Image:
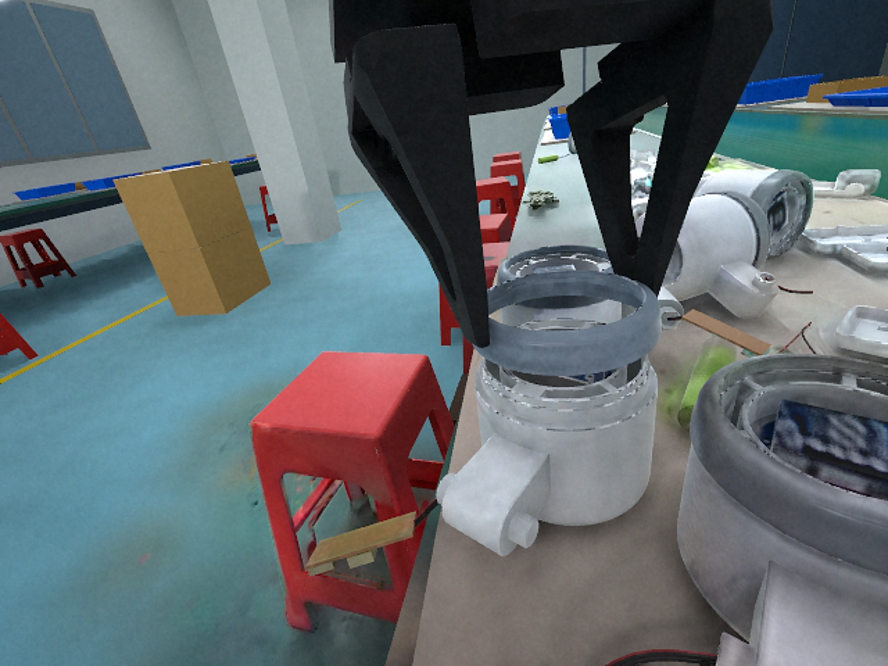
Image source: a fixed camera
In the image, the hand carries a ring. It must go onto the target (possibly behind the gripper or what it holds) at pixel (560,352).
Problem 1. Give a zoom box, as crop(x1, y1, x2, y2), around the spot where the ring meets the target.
crop(450, 170, 750, 470)
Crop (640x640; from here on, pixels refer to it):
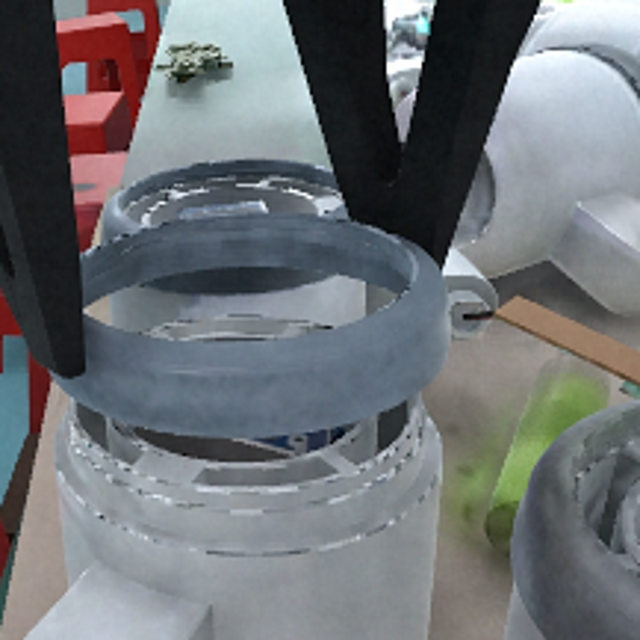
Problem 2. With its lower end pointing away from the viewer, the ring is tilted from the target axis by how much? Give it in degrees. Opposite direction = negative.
-1
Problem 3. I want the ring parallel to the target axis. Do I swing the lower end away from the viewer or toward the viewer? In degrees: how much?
1° away
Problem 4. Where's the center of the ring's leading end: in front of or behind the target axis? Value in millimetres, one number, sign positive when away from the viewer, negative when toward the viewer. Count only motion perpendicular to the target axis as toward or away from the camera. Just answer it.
7
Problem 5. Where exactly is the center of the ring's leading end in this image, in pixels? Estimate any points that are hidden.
(235, 336)
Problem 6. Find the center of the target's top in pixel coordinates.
(235, 388)
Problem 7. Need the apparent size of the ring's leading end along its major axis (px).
403
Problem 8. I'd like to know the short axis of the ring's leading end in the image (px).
175
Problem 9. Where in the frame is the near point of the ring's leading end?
(236, 439)
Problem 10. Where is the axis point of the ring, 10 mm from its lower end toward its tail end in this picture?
(233, 276)
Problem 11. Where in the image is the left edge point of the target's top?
(67, 388)
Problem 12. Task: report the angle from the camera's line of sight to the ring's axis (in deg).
64
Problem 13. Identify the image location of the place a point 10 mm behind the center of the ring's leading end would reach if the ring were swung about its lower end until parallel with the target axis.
(234, 277)
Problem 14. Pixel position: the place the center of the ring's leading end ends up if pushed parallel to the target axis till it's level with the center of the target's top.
(235, 365)
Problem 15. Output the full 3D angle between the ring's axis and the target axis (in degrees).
2
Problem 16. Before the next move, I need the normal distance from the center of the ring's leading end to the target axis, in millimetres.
7
